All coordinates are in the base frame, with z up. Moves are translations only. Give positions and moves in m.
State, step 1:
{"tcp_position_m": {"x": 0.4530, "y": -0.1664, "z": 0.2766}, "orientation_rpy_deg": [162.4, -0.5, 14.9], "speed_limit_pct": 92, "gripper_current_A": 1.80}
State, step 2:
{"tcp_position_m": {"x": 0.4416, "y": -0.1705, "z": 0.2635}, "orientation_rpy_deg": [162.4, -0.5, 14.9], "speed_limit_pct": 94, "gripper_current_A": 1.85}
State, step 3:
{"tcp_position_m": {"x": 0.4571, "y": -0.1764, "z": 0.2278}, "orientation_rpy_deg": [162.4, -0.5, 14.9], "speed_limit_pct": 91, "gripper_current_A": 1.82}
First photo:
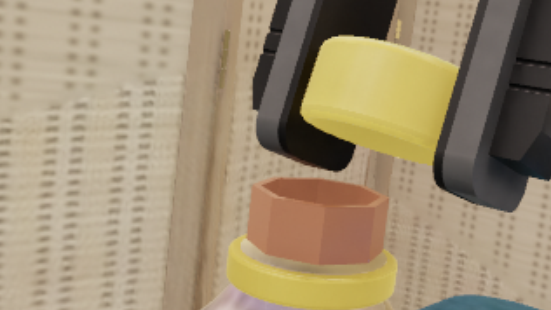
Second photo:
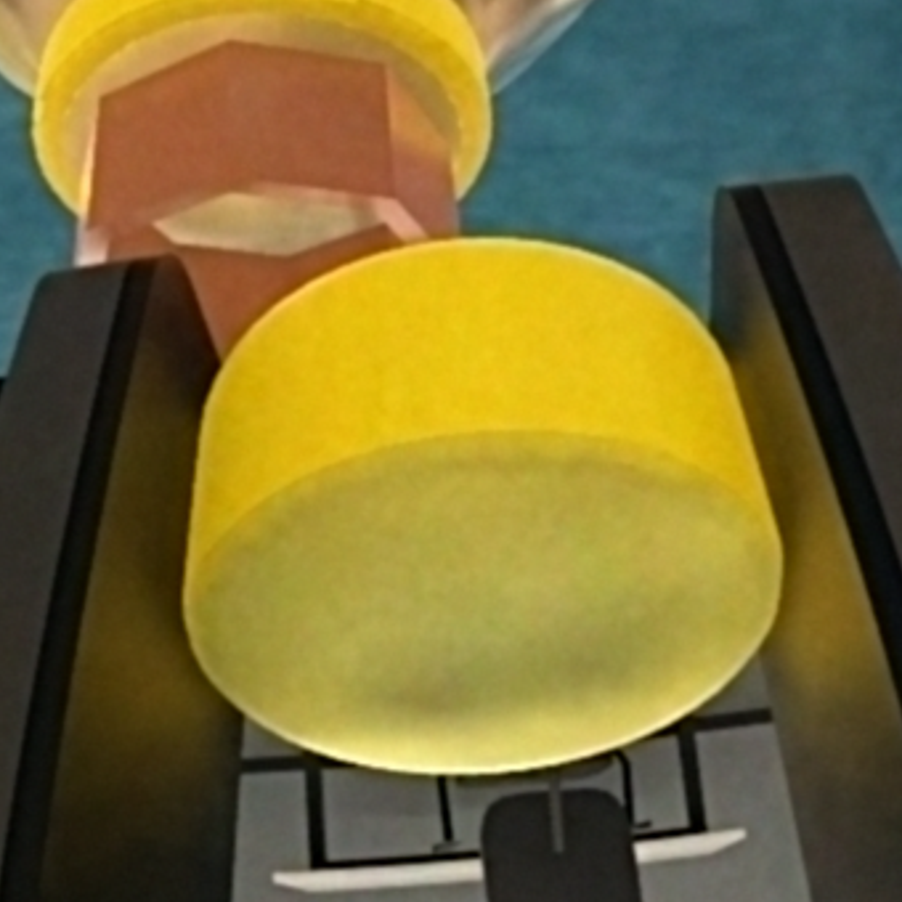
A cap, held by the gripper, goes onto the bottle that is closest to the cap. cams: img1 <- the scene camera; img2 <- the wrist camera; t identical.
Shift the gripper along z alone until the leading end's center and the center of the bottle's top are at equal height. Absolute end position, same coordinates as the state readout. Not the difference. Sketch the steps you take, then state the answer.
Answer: Now at {"x": 0.4571, "y": -0.1764, "z": 0.2278}
Move by {"x": 0.0000, "y": 0.0000, "z": -0.0106}
x: 0.4571 + 0.0000 = 0.4571
y: -0.1764 + 0.0000 = -0.1764
z: 0.2278 - 0.0106 = 0.2172
So: {"x": 0.4571, "y": -0.1764, "z": 0.2172}
